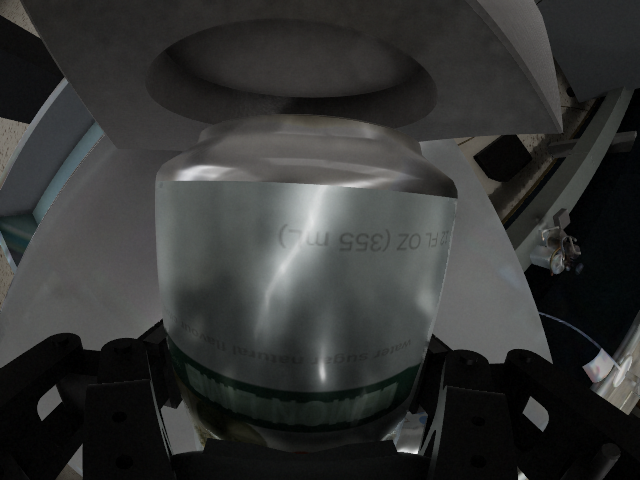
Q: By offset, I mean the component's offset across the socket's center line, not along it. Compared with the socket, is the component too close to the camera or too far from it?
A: Too close
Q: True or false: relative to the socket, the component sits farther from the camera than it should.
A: False
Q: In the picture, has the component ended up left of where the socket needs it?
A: No
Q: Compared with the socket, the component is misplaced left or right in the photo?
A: Right
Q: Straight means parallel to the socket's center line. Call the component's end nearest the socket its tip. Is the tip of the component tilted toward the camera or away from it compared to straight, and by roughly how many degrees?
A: Toward the camera, 3°
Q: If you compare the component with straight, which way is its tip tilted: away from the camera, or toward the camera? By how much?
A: Toward the camera, 3 degrees
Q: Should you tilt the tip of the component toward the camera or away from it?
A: away
